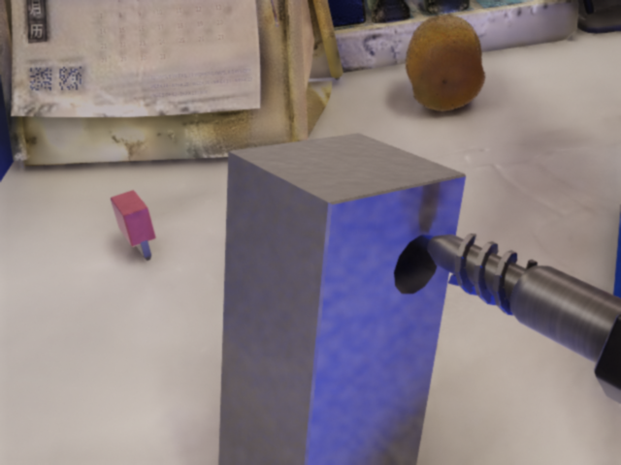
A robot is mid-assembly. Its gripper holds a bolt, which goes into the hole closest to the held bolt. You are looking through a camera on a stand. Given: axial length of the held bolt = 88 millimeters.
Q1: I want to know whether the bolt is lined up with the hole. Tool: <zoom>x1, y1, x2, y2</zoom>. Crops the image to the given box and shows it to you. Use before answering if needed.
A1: <zoom>370, 170, 620, 420</zoom>
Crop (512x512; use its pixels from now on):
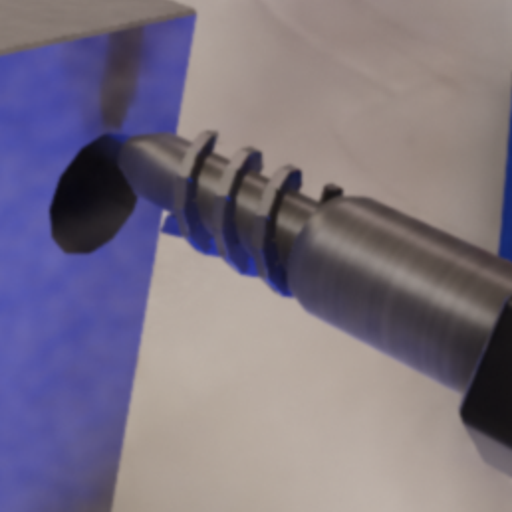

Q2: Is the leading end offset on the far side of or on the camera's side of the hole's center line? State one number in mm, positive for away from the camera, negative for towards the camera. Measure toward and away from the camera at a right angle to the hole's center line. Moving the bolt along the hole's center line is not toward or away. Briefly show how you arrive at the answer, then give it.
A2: Leading end at (129, 152), hole at (97, 194)
Gap along the axis ≈ 3.1 mm
Pushed straight in, it lands at (108, 141)
Its miss has a component of 15.1 px towards the camera
Scale that way ≈ 5.26 px/mm
Offset = 15.1 / 5.26 = 2.9 mm
Final answer: -2.9

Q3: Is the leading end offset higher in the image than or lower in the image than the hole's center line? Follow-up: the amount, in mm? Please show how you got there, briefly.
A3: Leading end at (129, 152), hole at (97, 194)
Gap along the axis ≈ 3.1 mm
Pushed straight in, it lands at (108, 141)
Its miss has a component of 51.7 px up in the image
Scale that way ≈ 8.73 px/mm
Offset = 51.7 / 8.73 = 5.9 mm
Final answer: Higher, 5.9 mm
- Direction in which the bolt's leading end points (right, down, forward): [-0.63, -0.36, 0.69]
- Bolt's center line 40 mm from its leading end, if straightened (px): (446, 309)
